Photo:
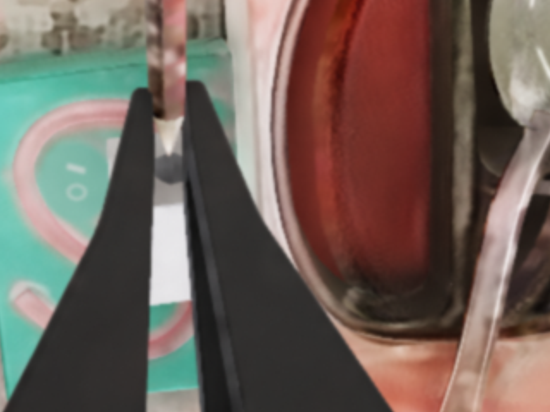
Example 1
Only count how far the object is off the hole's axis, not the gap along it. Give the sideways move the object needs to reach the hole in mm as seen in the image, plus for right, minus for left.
+0.6 mm
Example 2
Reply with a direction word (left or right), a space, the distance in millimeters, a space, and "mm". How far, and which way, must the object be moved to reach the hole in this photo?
right 0.6 mm
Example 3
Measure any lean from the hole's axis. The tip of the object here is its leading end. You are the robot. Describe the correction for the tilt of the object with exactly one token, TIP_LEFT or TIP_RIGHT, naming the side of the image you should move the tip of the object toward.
TIP_LEFT
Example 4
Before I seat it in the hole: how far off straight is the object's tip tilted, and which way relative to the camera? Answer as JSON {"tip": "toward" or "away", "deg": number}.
{"tip": "toward", "deg": 5}
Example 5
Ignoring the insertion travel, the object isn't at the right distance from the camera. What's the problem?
It's too close to the camera.
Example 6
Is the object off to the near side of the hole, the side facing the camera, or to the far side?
near
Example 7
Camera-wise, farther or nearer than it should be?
Nearer
